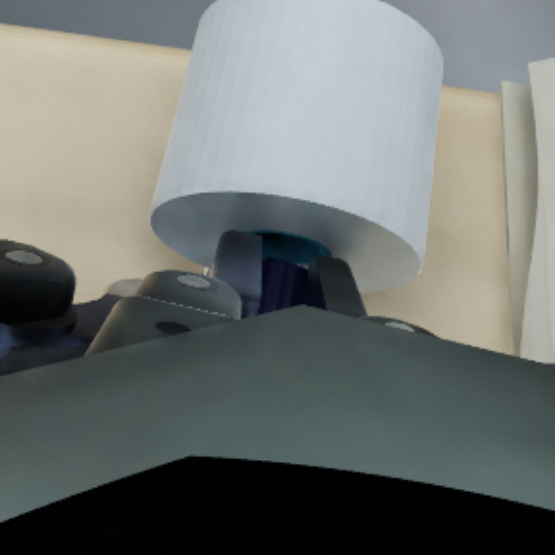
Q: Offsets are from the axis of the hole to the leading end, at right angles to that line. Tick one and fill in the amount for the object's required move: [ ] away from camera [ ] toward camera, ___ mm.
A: Toward camera, 3 mm

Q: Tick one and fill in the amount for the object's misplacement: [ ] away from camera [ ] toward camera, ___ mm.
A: Away from camera, 3 mm
